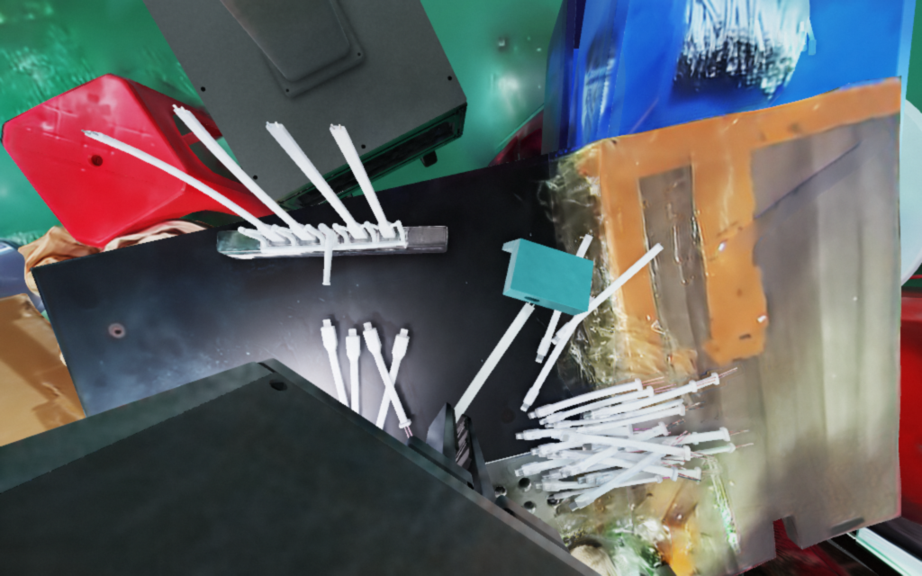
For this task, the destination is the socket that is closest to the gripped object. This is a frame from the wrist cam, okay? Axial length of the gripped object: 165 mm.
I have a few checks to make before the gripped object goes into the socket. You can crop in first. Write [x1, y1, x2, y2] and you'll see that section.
[460, 260, 560, 360]
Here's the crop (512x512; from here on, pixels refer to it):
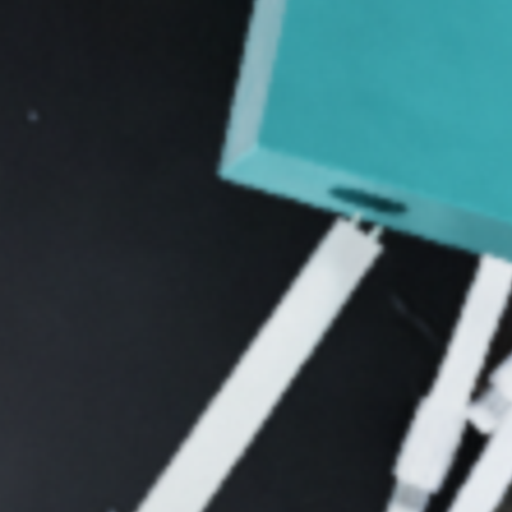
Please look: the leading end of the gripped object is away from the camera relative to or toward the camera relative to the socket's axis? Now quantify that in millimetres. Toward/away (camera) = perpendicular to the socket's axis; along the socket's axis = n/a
4.6 mm toward
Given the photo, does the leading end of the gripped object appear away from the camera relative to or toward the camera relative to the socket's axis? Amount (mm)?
4.6 mm toward
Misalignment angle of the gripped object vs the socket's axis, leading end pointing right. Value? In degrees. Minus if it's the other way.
22.0
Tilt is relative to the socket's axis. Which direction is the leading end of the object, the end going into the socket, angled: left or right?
right
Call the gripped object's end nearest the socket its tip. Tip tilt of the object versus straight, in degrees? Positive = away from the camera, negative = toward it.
-7.1°
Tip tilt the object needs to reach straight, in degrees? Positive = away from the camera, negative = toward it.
+7.1°
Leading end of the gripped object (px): (369, 219)
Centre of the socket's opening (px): (368, 200)
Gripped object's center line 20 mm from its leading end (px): (285, 347)
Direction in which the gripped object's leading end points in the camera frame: [0.56, -0.83, 0.08]
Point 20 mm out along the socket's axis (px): (342, 344)
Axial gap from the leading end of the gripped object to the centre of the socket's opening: 4.0 mm
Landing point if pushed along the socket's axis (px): (374, 190)
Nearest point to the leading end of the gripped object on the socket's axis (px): (363, 229)
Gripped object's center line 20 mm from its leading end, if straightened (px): (342, 368)
